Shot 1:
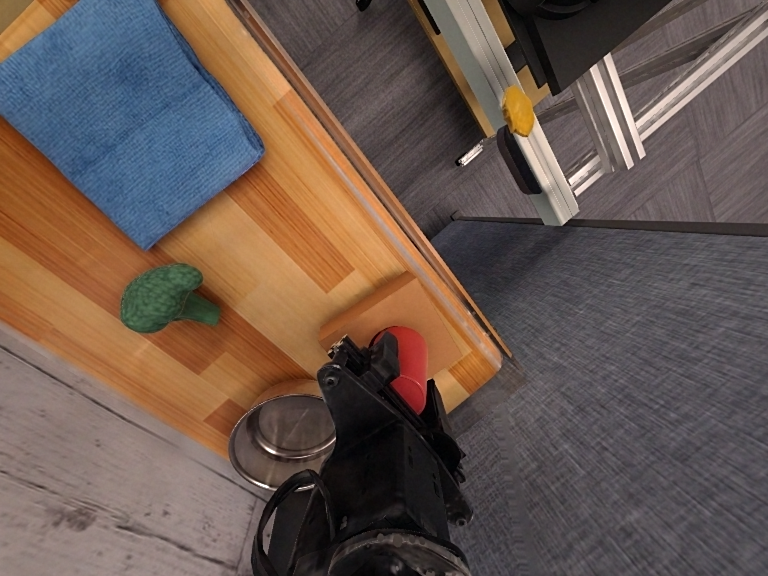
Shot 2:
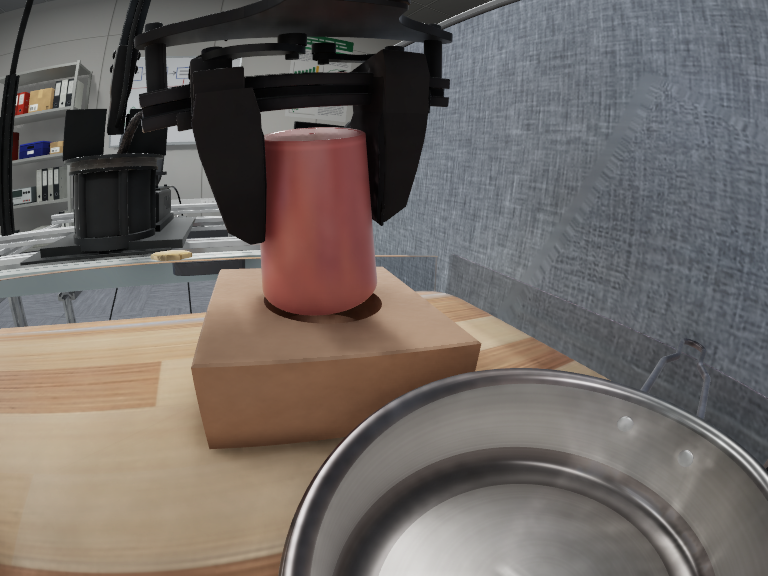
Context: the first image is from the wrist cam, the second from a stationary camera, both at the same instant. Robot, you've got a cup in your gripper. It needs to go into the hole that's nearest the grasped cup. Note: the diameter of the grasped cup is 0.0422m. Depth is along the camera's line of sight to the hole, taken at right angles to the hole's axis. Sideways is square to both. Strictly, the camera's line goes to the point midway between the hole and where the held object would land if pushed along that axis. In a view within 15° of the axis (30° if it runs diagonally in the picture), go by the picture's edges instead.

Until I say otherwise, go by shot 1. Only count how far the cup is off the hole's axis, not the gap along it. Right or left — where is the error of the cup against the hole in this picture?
Right
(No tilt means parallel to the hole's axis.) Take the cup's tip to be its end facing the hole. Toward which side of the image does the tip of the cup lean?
Right
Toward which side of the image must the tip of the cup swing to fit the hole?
Left
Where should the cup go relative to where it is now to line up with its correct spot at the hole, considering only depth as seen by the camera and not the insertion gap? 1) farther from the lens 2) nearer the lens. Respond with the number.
1
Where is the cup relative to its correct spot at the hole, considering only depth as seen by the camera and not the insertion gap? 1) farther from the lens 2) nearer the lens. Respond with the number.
2
